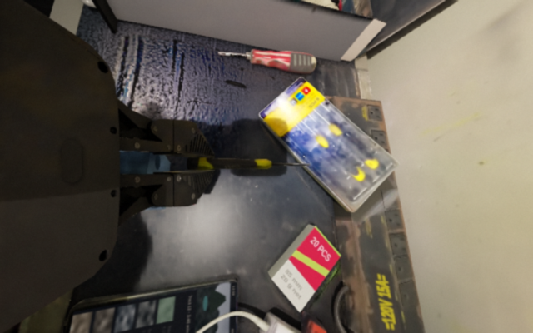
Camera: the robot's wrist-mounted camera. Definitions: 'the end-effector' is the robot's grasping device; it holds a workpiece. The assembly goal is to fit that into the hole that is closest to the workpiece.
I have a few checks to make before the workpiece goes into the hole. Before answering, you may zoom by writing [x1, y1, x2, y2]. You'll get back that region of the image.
[130, 100, 230, 200]
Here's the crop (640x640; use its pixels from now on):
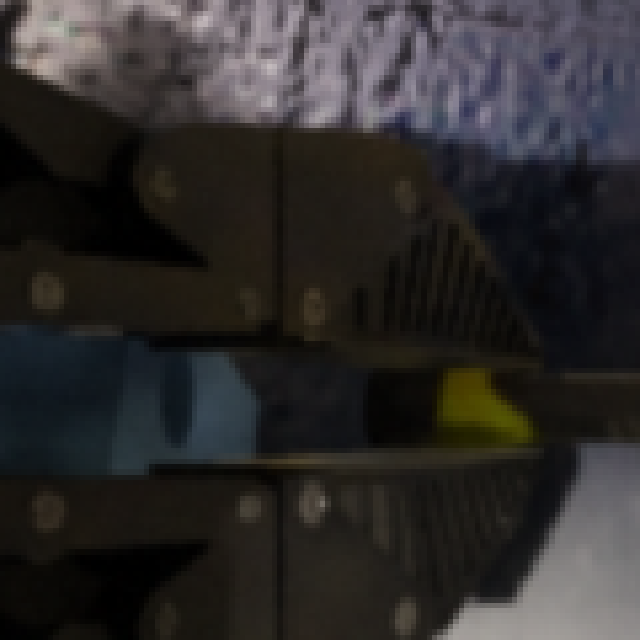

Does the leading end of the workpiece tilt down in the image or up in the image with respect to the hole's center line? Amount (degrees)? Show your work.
Leading end at (375, 408)
30 mm back along its center line: (550, 410)
If it were straight, that would be at (552, 409)
The difference has a component of 0.3 px down in the image
At about 5.51 px/mm, that's 0.3 / 5.51 = 0.1 mm
Its tail end leans asin(0.1 / 30) = 0° that way
=> 0 degrees

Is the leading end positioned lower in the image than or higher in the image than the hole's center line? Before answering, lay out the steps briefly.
Leading end at (375, 408), hole at (177, 396)
Gap along the axis ≈ 32.2 mm
Pushed straight in, it lands at (170, 407)
Its miss has a component of 10.4 px down in the image
Scale that way ≈ 5.85 px/mm
Offset = 10.4 / 5.85 = 1.8 mm
=> Lower
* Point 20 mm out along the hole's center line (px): (304, 397)
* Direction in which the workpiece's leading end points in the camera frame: [-0.99, -0.01, -0.14]
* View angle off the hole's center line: 73 degrees
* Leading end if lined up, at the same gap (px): (378, 398)
